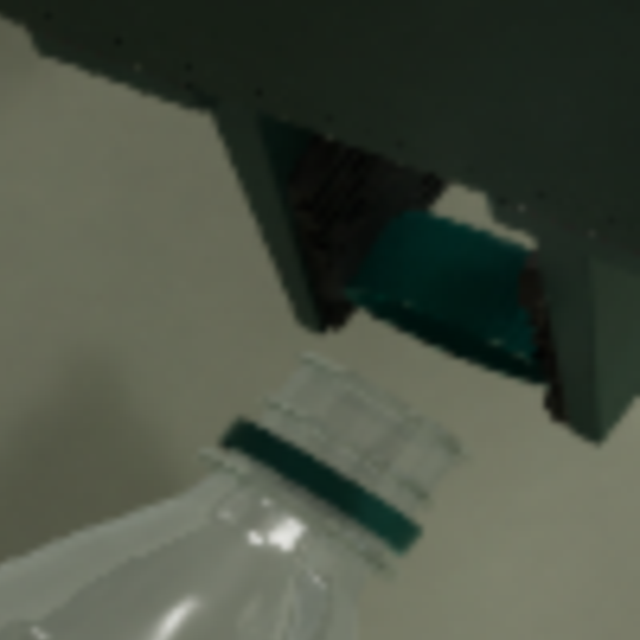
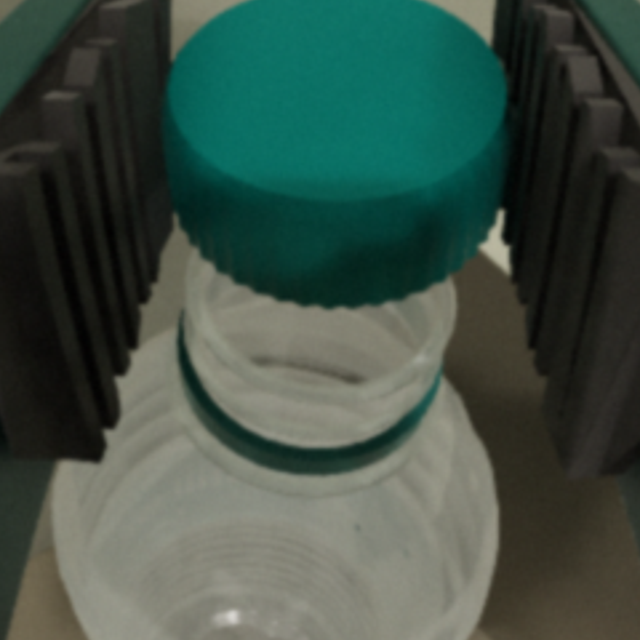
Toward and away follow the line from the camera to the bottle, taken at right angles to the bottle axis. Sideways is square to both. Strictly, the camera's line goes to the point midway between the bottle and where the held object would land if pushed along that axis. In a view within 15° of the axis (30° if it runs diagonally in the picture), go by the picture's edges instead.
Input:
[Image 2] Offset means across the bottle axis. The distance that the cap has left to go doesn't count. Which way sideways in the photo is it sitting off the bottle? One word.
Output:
left

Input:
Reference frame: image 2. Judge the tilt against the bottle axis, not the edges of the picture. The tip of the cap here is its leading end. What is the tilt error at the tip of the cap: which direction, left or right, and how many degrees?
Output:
Right, 7°

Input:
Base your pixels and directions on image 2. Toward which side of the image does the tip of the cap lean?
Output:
Right

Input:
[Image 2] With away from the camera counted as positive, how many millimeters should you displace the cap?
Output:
-5 mm
